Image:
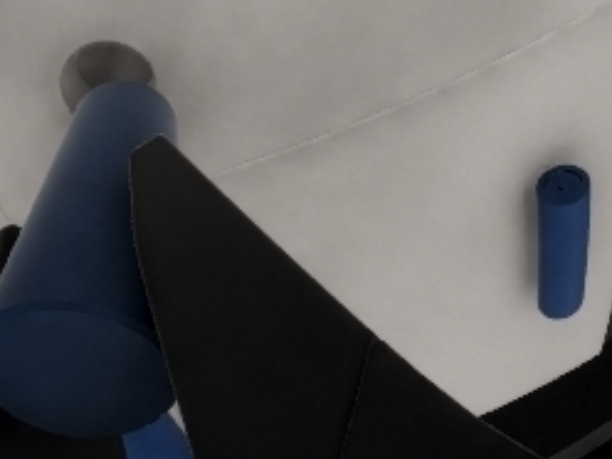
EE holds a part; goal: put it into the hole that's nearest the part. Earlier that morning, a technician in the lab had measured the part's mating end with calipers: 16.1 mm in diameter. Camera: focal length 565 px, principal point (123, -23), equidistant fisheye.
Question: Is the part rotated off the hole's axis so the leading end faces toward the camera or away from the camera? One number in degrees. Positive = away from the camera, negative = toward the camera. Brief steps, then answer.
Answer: Leading end at (125, 129)
30 mm back along its center line: (101, 240)
If it were straight, that would be at (102, 264)
The difference has a component of 22.5 px toward the camera
At about 6.86 px/mm, that's 22.5 / 6.86 = 3.3 mm
Its rear end leans asin(3.3 / 30) = 6° that way, so its leading end points away from the camera
So: 6
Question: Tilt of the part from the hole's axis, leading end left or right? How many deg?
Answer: right, 1°
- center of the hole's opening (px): (107, 86)
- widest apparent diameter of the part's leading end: 106 px
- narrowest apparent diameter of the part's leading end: 96 px
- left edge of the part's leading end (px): (73, 117)
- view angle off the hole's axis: 26°
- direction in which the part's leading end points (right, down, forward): [0.08, -0.13, 0.99]
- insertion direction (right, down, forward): [0.08, -0.24, 0.97]
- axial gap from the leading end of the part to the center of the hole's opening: 13.7 mm
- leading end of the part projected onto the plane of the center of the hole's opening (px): (131, 90)
